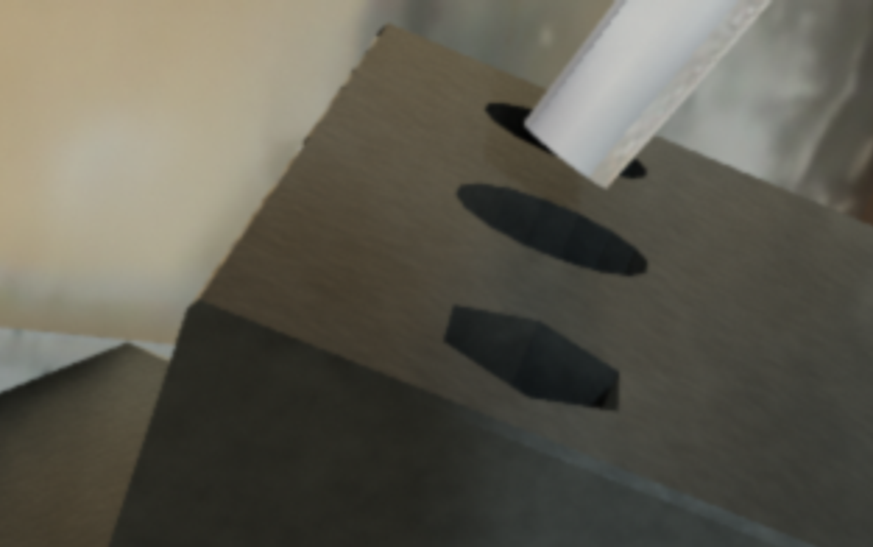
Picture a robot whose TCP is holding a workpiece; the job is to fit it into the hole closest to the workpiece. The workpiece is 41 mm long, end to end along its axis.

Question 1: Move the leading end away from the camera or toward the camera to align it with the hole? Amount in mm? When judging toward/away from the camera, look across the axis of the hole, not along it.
2 mm toward

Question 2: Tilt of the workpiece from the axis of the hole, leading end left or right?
left

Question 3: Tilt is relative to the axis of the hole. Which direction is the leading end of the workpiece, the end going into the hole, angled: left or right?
left

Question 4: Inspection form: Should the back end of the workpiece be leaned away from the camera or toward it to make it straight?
The back end should be leaned 5° toward the camera.

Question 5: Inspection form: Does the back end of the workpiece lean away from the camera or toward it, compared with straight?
The back end leans 5° away from the camera.

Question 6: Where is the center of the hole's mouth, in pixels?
(553, 228)

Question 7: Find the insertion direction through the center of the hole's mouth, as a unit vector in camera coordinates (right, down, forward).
[-0.36, 0.81, 0.47]

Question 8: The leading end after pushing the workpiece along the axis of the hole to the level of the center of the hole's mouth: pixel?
(539, 213)

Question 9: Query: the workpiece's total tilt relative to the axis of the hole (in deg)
17
